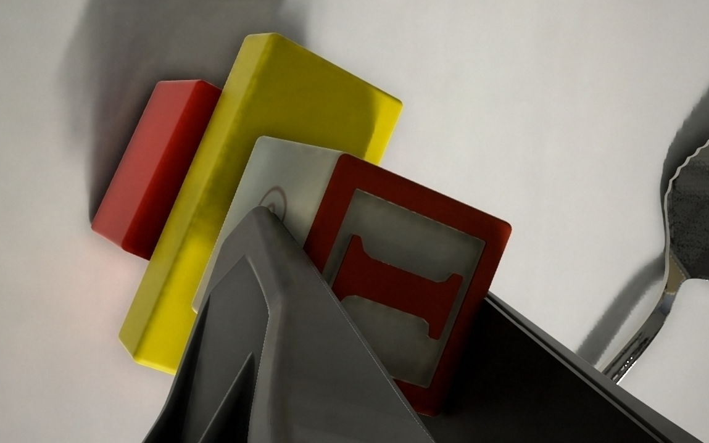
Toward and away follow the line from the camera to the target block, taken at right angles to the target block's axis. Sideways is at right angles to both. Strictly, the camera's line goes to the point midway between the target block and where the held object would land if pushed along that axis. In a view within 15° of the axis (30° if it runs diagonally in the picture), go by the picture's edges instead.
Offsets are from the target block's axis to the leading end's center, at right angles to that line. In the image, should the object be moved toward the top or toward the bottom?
Top
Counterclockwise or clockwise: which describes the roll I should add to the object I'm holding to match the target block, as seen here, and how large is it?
Clockwise, 2°.
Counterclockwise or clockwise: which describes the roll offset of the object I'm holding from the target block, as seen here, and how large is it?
Counterclockwise, 2°.
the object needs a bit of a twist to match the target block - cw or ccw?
cw
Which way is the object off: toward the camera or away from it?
Away from the camera, 2.0 mm.
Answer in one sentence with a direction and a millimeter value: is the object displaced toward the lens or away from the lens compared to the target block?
It is displaced 2.0 mm away from the lens.
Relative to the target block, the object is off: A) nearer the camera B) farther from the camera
B
